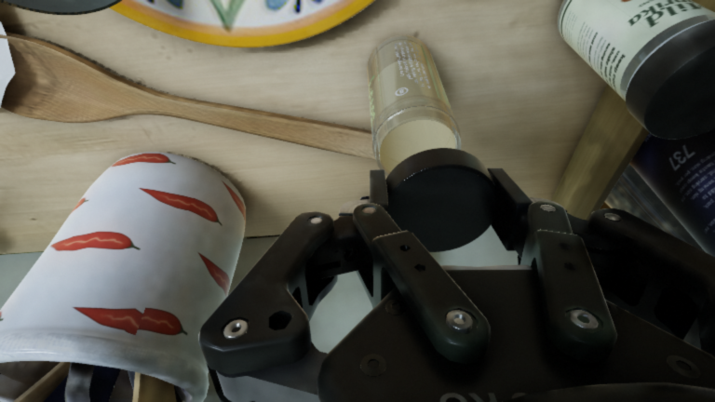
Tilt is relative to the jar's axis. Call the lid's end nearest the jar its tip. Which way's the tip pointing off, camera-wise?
Away from the camera.
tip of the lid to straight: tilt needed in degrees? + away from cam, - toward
-8°
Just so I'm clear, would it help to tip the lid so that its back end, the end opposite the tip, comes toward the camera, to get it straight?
No
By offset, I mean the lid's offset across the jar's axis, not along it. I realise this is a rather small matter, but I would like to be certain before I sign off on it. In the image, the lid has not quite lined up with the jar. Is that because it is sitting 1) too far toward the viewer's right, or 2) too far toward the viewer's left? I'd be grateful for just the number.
1
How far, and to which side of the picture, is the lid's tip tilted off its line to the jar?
2° to the left
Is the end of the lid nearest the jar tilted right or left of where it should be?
left
